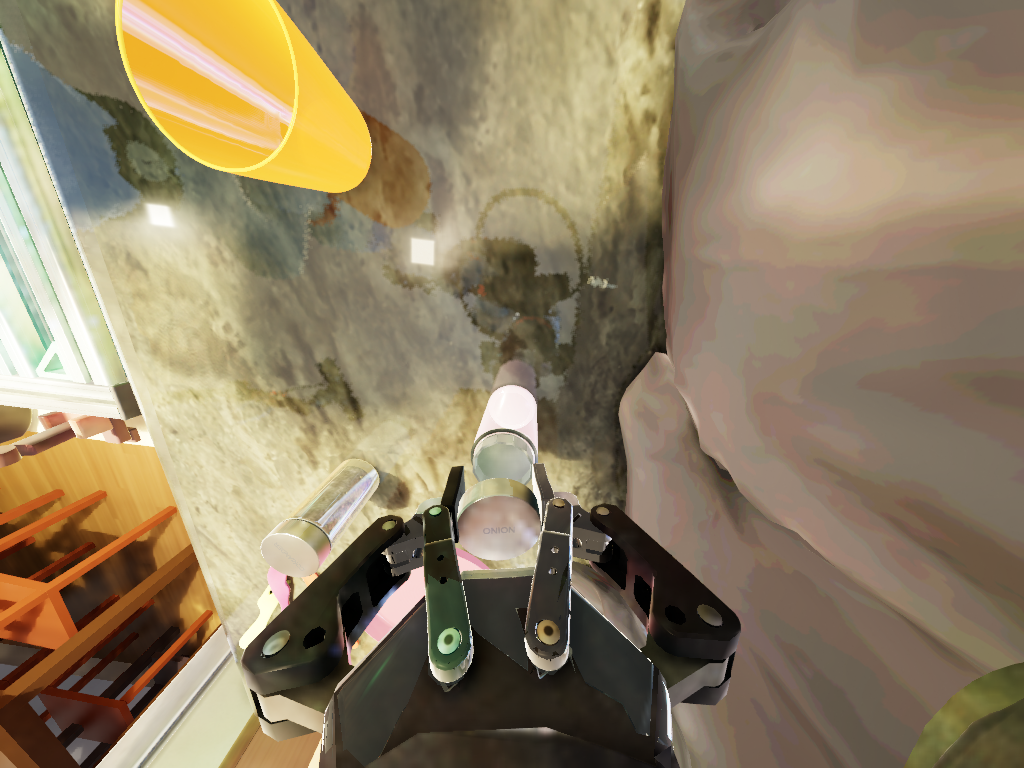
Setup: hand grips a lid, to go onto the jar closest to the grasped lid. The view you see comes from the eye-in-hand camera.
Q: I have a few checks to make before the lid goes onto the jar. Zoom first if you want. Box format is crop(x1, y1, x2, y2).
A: crop(420, 420, 570, 570)
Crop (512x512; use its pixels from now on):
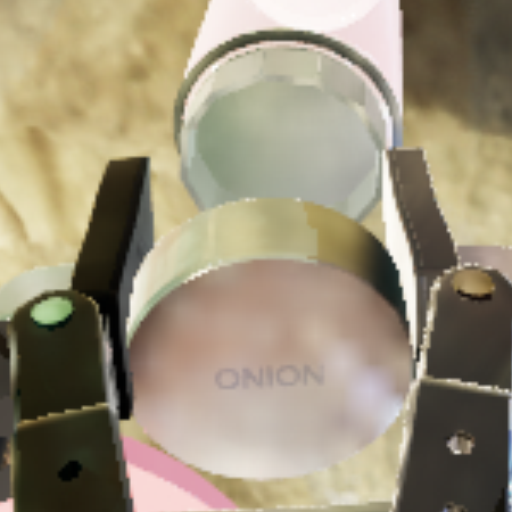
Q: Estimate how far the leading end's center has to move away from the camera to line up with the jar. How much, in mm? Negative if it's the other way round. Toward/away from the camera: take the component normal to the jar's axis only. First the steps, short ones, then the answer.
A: Leading end at [268, 309], jar at [282, 165]
Gap along the axis ≈ 24.0 mm
Pushed straight on, it lands at [282, 210]
Its miss has a component of 45.1 px farther from the camera
Scale that way ≈ 4.65 px/mm
Offset = 45.1 / 4.65 = 9.7 mm
=> -9.7
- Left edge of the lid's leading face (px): [129, 300]
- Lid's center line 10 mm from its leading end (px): [268, 360]
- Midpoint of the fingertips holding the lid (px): [265, 199]
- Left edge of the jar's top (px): [177, 149]
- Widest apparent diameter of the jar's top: 210 px
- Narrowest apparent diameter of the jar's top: 175 px
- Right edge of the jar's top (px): [387, 181]
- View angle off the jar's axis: 36 degrees
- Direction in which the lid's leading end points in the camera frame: [-0.05, -0.35, 0.94]
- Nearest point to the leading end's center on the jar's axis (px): [267, 260]
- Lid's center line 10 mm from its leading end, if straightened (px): [260, 359]
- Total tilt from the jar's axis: 7 degrees
